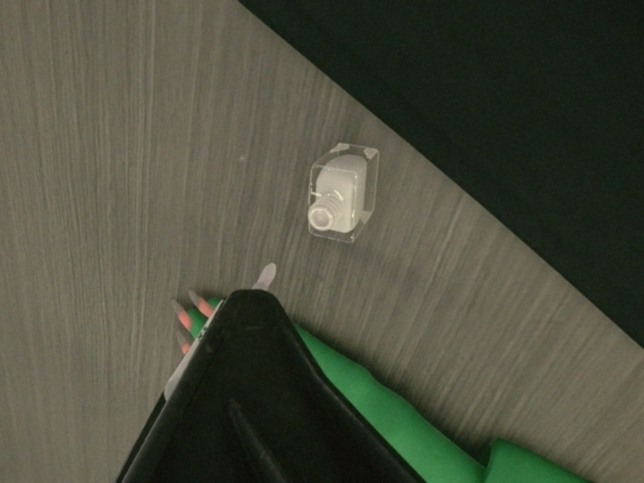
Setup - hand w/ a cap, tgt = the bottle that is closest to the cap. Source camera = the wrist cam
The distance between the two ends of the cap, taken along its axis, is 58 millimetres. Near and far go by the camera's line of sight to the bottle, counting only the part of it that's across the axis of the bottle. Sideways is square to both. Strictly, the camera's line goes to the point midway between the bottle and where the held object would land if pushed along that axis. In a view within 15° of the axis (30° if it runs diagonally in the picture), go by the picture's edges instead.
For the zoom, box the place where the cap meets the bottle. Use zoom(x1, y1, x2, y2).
zoom(230, 180, 380, 330)
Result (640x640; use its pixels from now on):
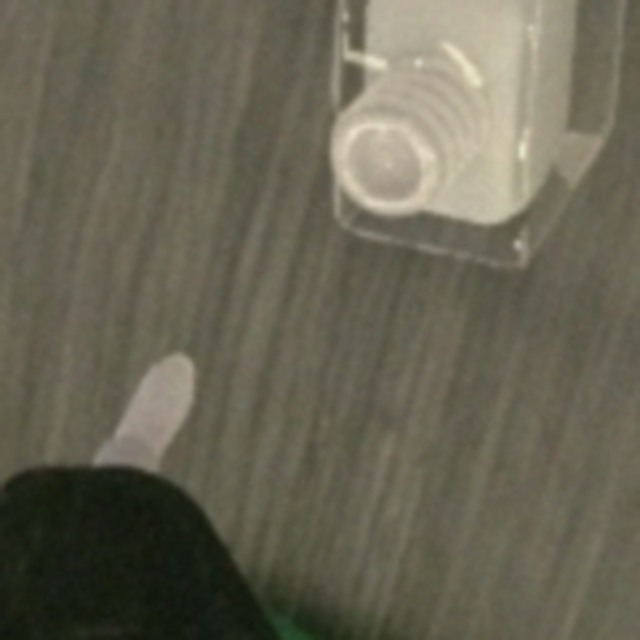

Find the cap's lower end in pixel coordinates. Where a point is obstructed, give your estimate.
[181, 367]

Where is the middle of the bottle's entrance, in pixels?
[382, 166]

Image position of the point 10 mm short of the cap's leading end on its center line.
[138, 443]

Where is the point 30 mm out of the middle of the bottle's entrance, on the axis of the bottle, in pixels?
[237, 326]

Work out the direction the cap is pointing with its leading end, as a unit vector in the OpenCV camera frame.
[0.22, -0.50, 0.84]

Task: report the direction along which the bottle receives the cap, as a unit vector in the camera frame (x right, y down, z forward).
[0.38, -0.45, 0.81]

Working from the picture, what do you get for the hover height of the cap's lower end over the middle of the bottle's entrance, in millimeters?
39

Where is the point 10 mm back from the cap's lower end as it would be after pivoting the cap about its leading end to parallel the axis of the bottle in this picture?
[117, 437]

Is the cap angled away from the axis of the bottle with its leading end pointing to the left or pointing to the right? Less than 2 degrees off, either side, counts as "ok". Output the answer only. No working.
Left

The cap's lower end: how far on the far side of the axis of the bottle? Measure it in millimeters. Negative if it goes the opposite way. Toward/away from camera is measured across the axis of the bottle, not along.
-1

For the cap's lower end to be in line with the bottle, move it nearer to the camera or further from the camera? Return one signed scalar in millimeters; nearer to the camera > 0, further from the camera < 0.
-1
